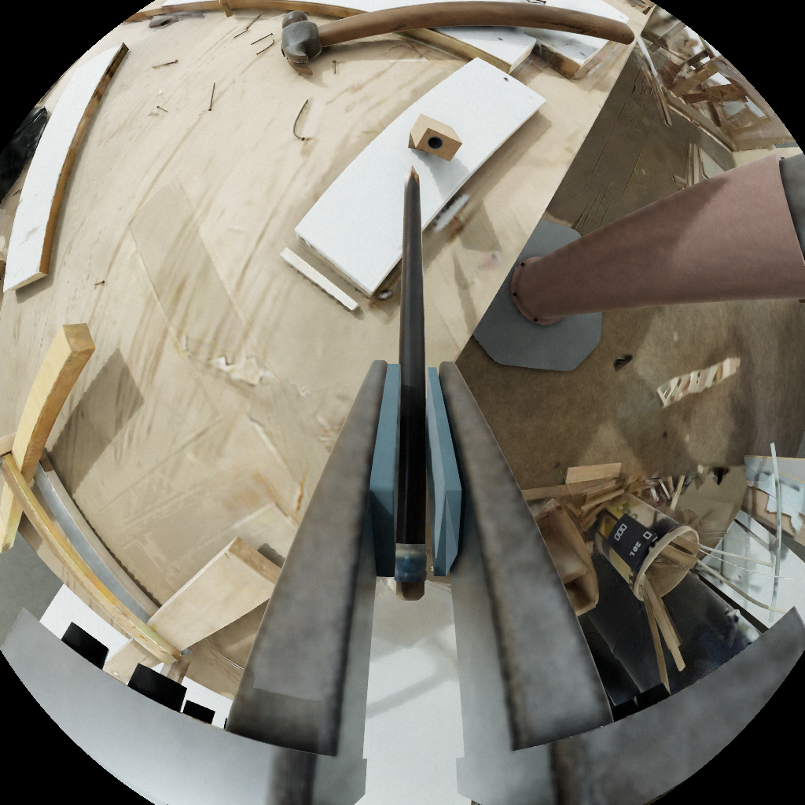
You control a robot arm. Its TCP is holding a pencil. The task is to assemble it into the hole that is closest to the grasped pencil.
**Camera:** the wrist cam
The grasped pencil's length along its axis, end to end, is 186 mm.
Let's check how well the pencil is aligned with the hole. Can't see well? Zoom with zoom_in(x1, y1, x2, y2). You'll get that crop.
zoom_in(360, 110, 460, 210)
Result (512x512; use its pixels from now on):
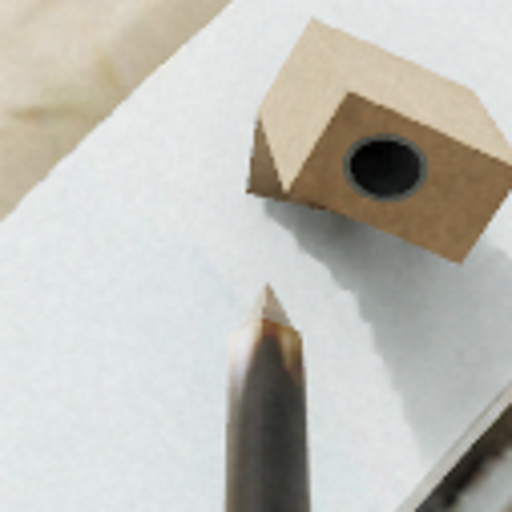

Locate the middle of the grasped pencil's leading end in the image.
(267, 286)

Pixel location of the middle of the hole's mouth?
(385, 168)

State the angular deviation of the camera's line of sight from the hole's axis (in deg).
23°

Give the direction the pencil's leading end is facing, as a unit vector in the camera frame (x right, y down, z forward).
[0.02, -0.92, 0.39]

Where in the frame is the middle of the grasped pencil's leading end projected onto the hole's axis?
(386, 172)

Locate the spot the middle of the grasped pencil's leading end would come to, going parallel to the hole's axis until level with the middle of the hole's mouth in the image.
(266, 281)

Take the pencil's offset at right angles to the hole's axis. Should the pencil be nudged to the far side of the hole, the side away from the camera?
No

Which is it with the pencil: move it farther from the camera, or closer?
Move it closer to the camera, 9.3 mm.

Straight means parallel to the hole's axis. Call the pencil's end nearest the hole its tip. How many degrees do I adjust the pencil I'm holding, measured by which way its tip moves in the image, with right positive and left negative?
-6°

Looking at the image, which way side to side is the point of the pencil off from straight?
Right

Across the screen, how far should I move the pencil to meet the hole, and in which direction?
15.4 mm to the right

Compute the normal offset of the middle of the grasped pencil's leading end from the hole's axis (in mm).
18.0 mm
